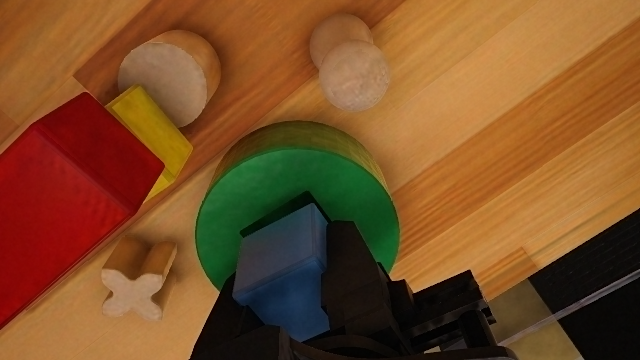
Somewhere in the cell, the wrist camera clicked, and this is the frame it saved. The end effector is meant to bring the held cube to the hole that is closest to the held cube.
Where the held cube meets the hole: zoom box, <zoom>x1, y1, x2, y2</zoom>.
<zoom>150, 70, 430, 350</zoom>
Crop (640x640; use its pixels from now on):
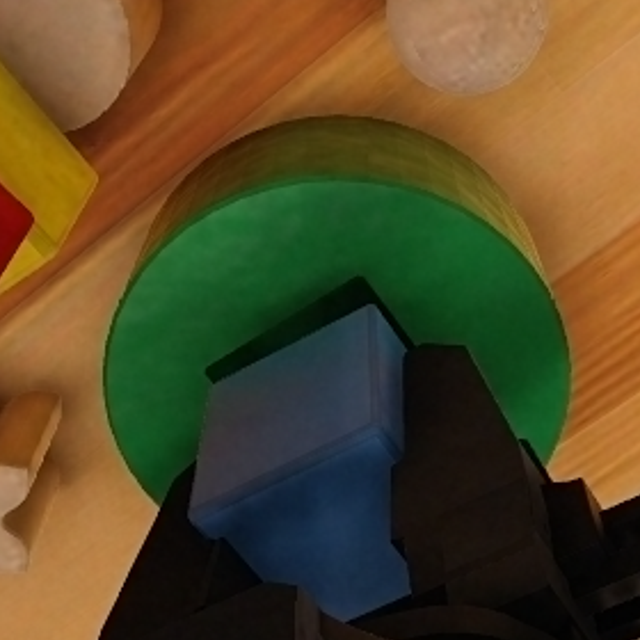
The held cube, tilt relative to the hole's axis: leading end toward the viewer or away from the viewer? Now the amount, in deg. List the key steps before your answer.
If it were straight, the held cube would be seen about 33° from end-on
It's seen about 38° from end-on
Its back end leans 38 - 33 = 5° away from the viewer, so its leading end points toward the viewer
Answer: Toward, 5°
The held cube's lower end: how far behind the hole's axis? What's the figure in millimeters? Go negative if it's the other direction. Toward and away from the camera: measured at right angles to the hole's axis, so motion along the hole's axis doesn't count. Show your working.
Leading end at (343, 412), hole at (338, 396)
Gap along the axis ≈ 14.2 mm
Pushed straight in, it lands at (343, 365)
Its miss has a component of 30.6 px toward the viewer
Scale that way ≈ 5.22 px/mm
Offset = 30.6 / 5.22 = 5.9 mm
Answer: -5.9
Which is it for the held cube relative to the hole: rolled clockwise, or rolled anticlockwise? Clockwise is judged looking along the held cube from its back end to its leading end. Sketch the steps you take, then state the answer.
Across its leading end, its midline runs from (264, 451) to (425, 372)
Matched to the hole, that would run from (267, 454) to (422, 369)
So it's rolled about 3° clockwise
Answer: Clockwise
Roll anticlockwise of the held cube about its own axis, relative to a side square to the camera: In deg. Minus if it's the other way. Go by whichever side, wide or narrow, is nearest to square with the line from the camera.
+31
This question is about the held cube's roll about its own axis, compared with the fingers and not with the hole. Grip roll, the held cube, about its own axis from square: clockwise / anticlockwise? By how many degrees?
Anticlockwise, 1°
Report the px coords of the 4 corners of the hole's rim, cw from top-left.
(201, 370), (360, 273), (471, 421), (318, 507)
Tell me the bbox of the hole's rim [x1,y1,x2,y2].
[201, 273, 471, 507]
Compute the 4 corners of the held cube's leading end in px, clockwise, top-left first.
(207, 383), (372, 298), (473, 440), (317, 514)
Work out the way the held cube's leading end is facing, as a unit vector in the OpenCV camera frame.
[-0.04, -0.50, 0.87]
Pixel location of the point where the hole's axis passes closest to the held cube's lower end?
(337, 445)
